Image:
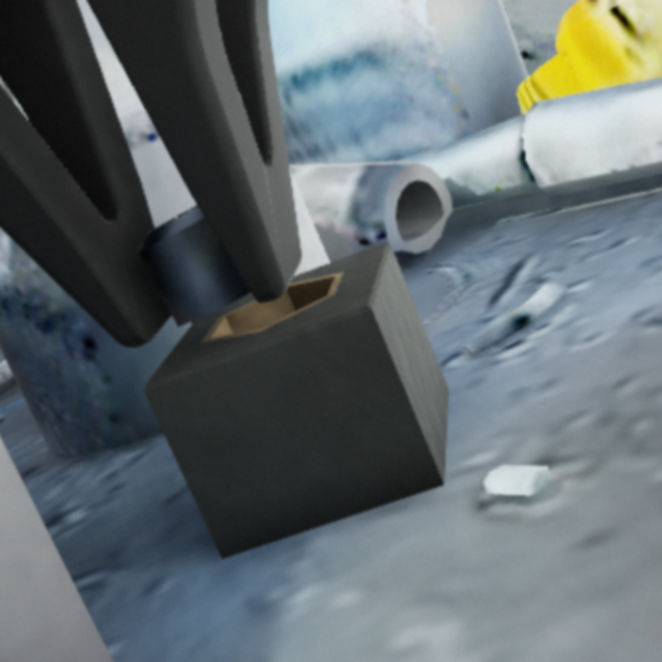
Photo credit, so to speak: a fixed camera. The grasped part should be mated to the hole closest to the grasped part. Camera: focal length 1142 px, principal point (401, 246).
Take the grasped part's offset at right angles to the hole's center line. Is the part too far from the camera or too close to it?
Too far from the camera, by 2 mm.
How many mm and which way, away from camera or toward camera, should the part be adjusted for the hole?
2 mm toward the camera.
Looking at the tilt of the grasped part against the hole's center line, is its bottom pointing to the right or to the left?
Right
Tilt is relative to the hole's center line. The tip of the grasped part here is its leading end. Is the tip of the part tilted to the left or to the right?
The tip is tilted to the right.
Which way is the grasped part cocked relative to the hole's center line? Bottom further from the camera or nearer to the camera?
Nearer
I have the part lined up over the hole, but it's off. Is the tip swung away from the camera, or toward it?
Toward the camera.
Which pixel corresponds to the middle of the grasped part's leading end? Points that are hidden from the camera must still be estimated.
(234, 294)
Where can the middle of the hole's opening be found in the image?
(274, 306)
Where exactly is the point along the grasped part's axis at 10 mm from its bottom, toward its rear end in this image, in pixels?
(197, 227)
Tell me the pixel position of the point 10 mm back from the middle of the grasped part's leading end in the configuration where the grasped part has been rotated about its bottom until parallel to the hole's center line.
(204, 224)
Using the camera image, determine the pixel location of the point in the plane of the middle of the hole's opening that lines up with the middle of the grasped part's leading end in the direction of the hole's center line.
(244, 315)
